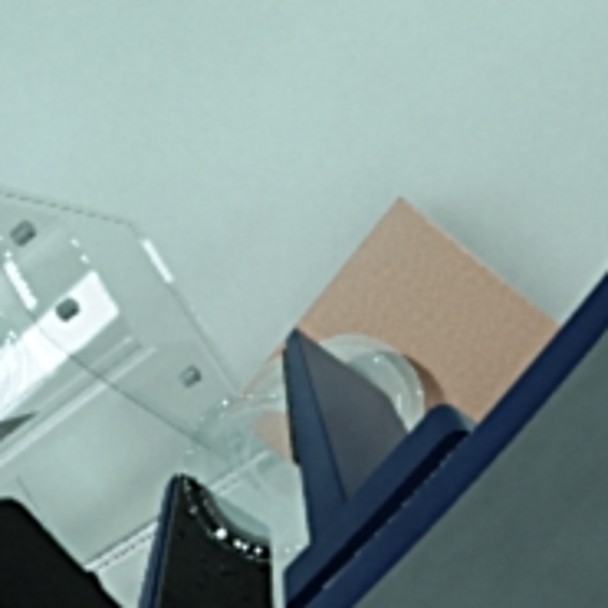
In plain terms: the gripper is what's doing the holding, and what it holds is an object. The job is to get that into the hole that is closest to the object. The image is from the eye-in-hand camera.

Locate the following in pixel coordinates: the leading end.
(355, 404)

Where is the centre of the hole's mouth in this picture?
(382, 417)

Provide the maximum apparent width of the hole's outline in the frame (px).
134

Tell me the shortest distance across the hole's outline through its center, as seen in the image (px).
129

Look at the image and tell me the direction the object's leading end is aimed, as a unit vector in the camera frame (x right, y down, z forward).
[0.23, 0.00, 0.97]

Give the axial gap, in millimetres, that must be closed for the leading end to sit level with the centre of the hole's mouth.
Hard to tell from nearly end-on: about 7 to 33 mm. A look from the side would help.

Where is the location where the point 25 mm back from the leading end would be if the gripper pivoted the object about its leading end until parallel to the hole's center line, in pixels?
(344, 416)

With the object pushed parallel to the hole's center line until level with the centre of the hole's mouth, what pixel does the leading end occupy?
(362, 396)

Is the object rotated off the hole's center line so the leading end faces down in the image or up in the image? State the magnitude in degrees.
2 degrees up

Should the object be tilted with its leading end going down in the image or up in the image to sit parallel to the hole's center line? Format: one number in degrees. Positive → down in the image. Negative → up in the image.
2

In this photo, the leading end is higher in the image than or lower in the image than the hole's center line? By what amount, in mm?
7.2 mm higher

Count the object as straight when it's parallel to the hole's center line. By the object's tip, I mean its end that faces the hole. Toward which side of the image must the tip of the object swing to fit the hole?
Left
